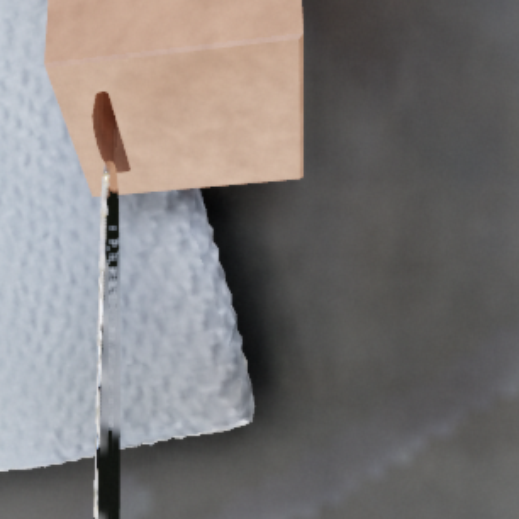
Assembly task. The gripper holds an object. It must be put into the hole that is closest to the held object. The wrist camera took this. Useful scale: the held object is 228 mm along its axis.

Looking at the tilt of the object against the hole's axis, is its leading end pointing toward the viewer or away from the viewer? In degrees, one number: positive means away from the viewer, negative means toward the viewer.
-31
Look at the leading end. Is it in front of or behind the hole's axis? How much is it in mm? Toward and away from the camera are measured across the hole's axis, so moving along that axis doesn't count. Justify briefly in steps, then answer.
Leading end at [110, 160], hole at [107, 135]
Gap along the axis ≈ 7.5 mm
Pushed straight in, it lands at [111, 116]
Its miss has a component of 19.1 px toward the viewer
Scale that way ≈ 4.48 px/mm
Offset = 19.1 / 4.48 = 4.3 mm
So: in front, 4.3 mm
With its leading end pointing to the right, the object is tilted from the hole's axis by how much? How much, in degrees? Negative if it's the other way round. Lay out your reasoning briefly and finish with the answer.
Leading end at [110, 160]
30 mm back along its center line: [106, 374]
If it were straight, that would be at [103, 358]
The difference has a component of 3.5 px to the right
At about 7.3 px/mm, that's 3.5 / 7.3 = 0.5 mm
Its tail end leans asin(0.5 / 30) = 1° that way, so its leading end points to the left
So: -1
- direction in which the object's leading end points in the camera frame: [0.02, -0.98, -0.21]
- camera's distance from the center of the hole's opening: 14.4 cm
